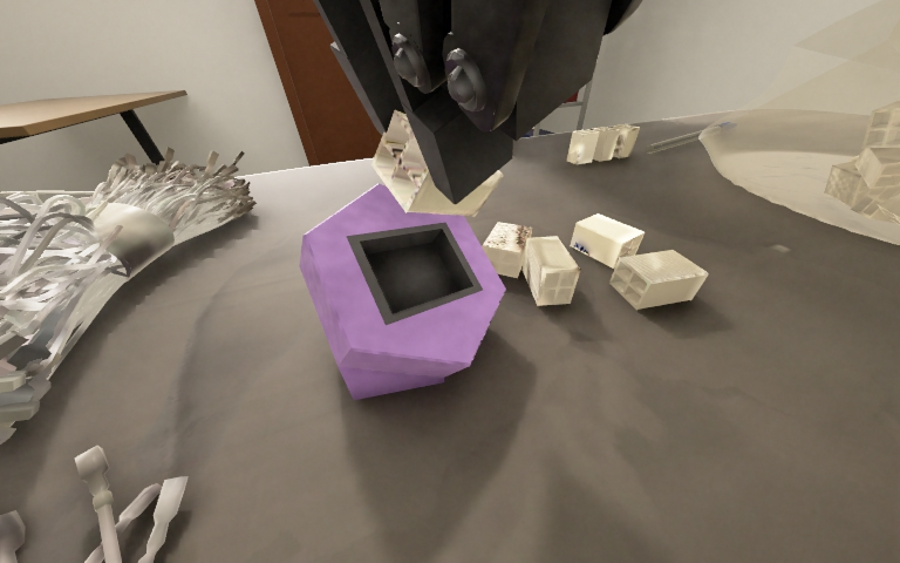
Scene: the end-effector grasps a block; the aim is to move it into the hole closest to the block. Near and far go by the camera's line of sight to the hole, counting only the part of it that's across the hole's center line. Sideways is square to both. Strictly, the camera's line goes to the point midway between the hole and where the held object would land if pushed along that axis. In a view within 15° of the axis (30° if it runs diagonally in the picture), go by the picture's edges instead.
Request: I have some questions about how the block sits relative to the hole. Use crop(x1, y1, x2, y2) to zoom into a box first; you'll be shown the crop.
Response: crop(310, 120, 600, 410)
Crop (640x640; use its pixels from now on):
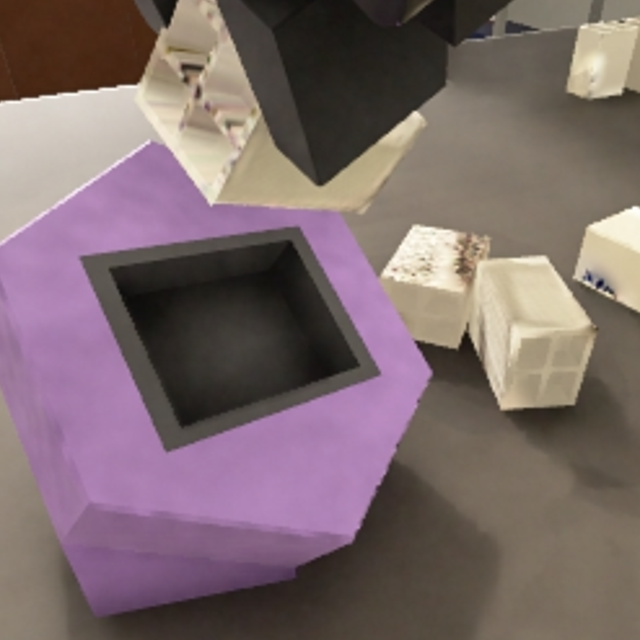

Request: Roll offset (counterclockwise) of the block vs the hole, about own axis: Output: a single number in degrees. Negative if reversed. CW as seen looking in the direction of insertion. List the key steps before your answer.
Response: Across its leading end, its midline runs from [220, 116] to [296, 211]
Matched to the hole, that would run from [219, 116] to [296, 211]
So it's rolled about 0°
So: 0

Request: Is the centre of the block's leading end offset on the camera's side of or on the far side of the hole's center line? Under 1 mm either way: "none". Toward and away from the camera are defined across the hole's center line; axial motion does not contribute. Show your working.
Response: Leading end at [256, 162], hole at [243, 320]
Gap along the axis ≈ 16.8 mm
Pushed straight in, it lands at [207, 246]
Its miss has a component of 42.1 px away from the camera
Scale that way ≈ 5.61 px/mm
Offset = 42.1 / 5.61 = 7.5 mm
So: Far side

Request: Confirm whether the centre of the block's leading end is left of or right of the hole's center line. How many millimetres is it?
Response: Left, 9.5 mm

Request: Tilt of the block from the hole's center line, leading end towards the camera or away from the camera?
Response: Towards

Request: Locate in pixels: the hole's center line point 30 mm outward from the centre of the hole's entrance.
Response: [363, 165]

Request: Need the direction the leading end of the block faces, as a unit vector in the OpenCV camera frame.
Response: [-0.50, 0.64, 0.58]

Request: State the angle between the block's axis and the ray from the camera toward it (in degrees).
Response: 67°

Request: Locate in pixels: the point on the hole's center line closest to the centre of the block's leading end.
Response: [300, 246]
